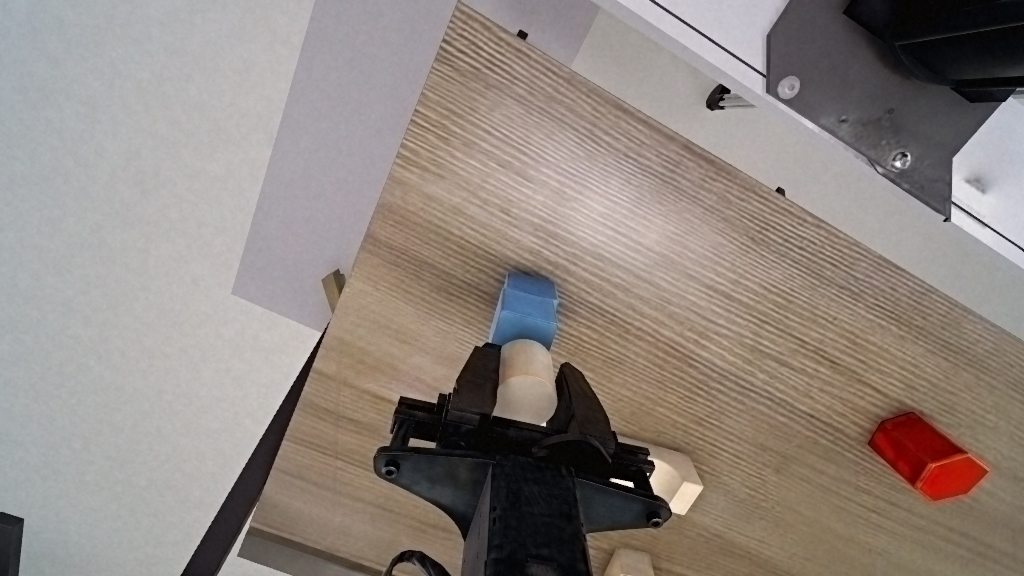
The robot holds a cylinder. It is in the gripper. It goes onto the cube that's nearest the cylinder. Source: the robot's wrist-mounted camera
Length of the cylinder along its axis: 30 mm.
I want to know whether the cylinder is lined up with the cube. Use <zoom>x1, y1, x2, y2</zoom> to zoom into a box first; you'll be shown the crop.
<zoom>440, 270, 590, 420</zoom>
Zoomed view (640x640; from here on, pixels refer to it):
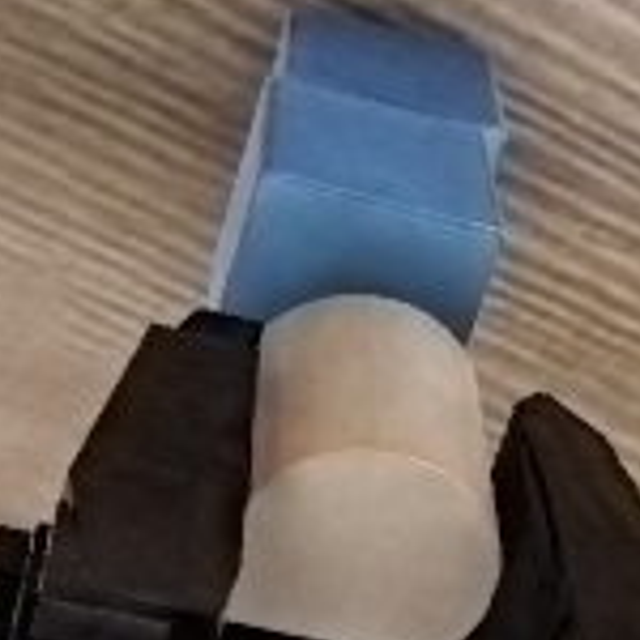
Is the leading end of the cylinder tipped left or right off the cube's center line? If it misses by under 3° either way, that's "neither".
neither
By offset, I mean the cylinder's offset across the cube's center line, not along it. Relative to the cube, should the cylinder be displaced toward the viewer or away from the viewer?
Toward the viewer
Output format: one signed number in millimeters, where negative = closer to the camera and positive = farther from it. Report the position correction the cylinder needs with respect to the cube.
-11
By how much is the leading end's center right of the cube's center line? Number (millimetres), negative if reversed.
0
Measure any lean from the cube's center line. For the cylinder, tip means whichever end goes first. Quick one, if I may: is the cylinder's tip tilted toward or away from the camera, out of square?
Toward
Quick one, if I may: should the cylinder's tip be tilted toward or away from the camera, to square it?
Away
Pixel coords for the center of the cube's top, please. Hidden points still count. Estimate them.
(349, 308)
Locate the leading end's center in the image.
(354, 398)
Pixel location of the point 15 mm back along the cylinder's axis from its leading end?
(356, 478)
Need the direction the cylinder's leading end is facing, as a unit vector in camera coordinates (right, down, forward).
[0.00, -0.42, 0.91]
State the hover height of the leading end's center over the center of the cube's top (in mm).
2
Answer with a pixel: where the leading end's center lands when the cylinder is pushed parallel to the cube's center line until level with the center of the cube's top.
(353, 389)
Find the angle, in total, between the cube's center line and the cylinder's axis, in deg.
2
